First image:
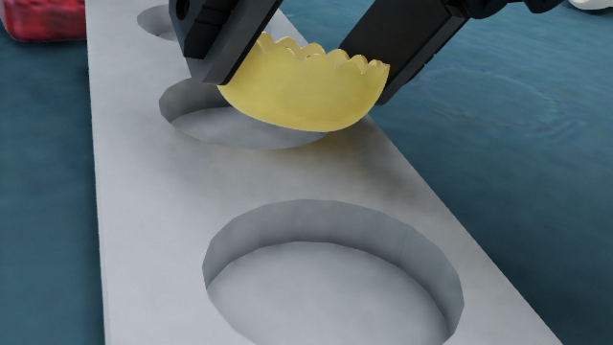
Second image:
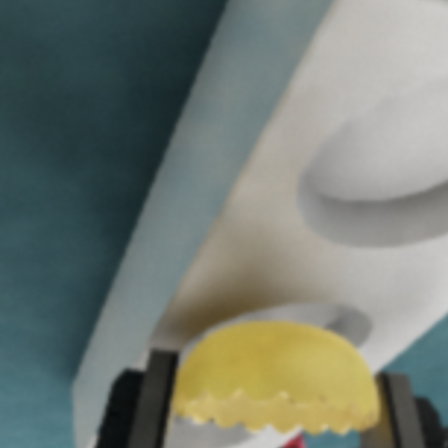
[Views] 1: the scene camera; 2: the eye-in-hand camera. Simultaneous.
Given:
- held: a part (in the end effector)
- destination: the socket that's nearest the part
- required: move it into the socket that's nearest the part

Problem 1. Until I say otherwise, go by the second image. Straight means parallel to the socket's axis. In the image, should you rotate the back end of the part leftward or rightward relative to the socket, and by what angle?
Rightward, 15°
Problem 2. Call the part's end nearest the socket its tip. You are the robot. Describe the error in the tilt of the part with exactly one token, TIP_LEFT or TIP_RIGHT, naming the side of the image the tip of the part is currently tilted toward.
TIP_RIGHT
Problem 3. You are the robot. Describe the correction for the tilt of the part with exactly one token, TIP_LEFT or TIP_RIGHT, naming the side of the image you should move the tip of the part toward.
TIP_LEFT
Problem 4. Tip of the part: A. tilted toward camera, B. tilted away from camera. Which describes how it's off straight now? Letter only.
A
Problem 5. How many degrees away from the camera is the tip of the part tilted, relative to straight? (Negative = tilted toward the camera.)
-7°
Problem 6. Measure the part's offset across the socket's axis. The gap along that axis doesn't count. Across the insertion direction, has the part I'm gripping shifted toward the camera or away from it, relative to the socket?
It has shifted toward the camera.
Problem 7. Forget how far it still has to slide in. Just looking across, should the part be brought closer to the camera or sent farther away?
farther away
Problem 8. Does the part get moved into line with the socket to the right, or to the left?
left
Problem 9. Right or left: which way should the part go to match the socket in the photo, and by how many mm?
Left, 1 mm
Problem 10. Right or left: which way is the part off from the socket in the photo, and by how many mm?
Right, 1 mm
